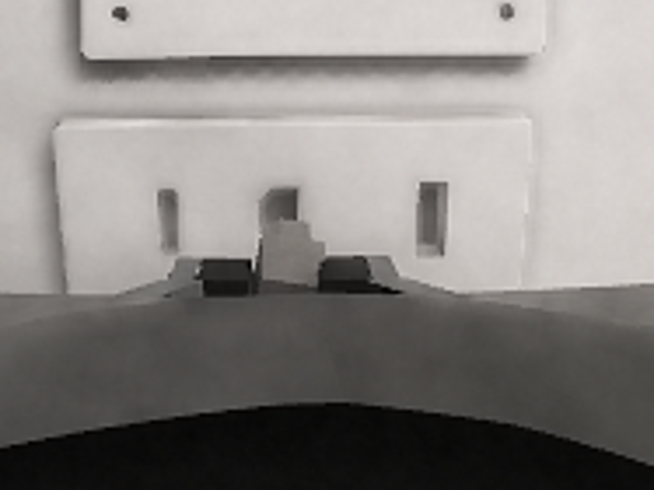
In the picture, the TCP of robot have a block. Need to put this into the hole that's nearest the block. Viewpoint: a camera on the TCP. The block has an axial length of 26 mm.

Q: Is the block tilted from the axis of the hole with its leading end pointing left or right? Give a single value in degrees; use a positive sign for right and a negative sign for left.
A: 2
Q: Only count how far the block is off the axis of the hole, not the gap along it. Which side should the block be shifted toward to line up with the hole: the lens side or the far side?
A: the far side
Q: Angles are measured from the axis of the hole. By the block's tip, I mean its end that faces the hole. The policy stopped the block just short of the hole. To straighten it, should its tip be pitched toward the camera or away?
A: Its tip should be pitched away from the camera.
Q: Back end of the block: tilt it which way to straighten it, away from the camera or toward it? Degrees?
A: Toward the camera, 12°
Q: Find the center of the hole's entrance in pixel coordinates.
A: [279, 224]
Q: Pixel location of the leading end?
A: [282, 253]
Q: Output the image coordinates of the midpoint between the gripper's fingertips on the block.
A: [283, 292]
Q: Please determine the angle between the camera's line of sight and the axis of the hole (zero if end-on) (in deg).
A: 18 degrees
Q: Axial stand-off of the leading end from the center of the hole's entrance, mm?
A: Hard to tell at this size: about 17 to 37 mm. A closer look would settle it.
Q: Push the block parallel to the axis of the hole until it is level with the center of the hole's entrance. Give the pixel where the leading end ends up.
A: [279, 216]
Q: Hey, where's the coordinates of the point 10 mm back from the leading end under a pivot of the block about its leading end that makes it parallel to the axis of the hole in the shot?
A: [283, 270]
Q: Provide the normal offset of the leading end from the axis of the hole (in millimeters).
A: 1.9 mm
